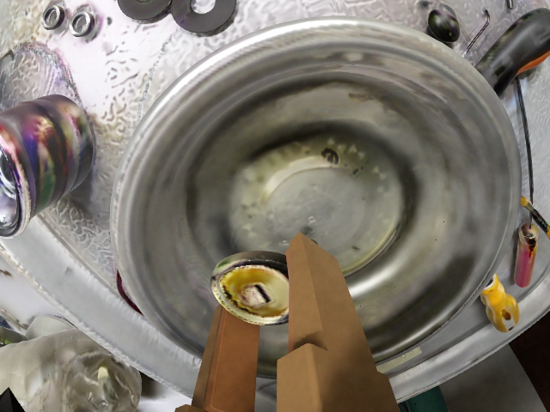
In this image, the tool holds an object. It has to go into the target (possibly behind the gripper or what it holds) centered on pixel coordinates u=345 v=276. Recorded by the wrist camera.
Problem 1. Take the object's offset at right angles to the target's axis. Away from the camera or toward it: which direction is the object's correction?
Away from the camera.
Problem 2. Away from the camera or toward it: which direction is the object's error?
Toward the camera.
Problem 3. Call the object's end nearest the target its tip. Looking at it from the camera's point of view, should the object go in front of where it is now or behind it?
behind
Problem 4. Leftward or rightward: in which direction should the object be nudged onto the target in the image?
Rightward
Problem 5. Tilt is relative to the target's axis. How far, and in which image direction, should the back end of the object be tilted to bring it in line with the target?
4° to the right
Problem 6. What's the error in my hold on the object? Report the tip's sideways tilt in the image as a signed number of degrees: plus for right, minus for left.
4°
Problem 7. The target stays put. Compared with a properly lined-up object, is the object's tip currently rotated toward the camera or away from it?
The tip is rotated 2° away from the camera.
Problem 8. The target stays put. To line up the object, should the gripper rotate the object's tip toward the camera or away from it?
Rotate the tip 2° toward the camera.
